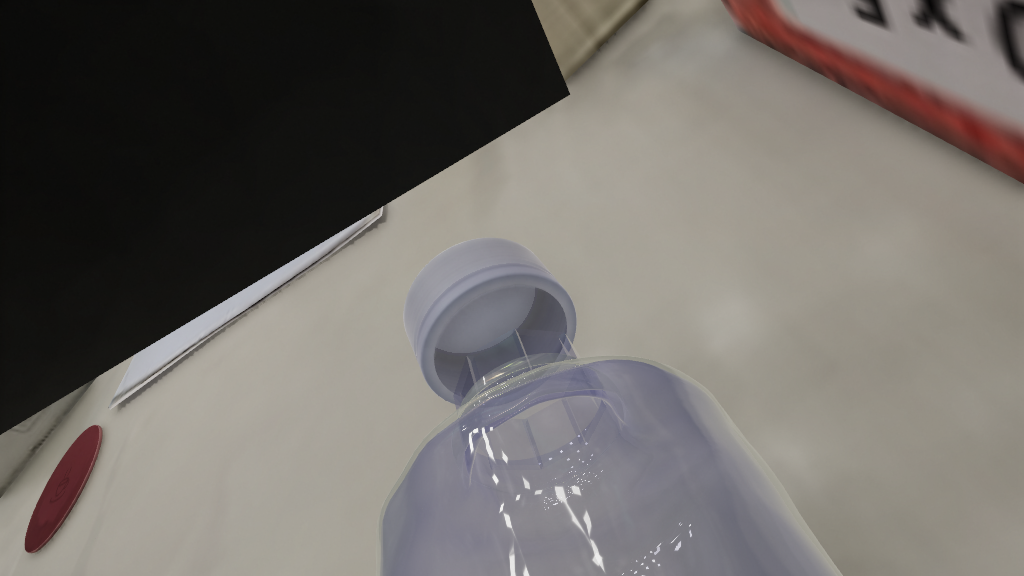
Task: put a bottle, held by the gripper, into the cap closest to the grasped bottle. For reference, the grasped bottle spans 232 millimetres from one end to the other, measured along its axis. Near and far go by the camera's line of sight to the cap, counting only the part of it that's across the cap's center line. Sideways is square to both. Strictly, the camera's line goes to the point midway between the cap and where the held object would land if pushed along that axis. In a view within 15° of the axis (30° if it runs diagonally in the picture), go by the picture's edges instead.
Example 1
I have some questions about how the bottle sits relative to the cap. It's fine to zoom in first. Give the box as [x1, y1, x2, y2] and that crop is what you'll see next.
[320, 246, 650, 576]
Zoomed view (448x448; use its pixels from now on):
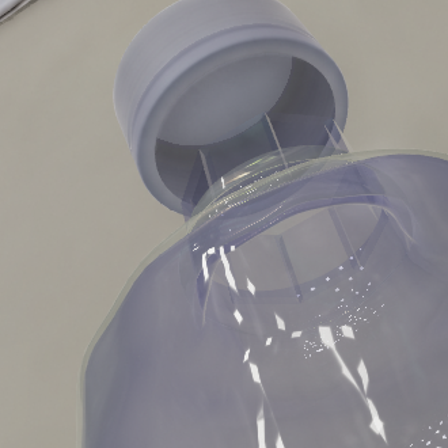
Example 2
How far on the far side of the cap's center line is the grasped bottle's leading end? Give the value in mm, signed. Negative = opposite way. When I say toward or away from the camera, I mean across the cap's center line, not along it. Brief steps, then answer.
Leading end at (271, 180), cap at (248, 134)
Gap along the axis ≈ 2.9 mm
Pushed straight in, it lands at (263, 167)
Its miss has a component of 35.9 px away from the camera
Scale that way ≈ 5.1 px/mm
Offset = 35.9 / 5.1 = 7.0 mm
Answer: 7.0
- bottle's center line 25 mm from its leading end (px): (326, 334)
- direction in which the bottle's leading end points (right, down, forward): [-0.24, -0.58, 0.78]
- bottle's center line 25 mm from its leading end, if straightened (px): (356, 320)
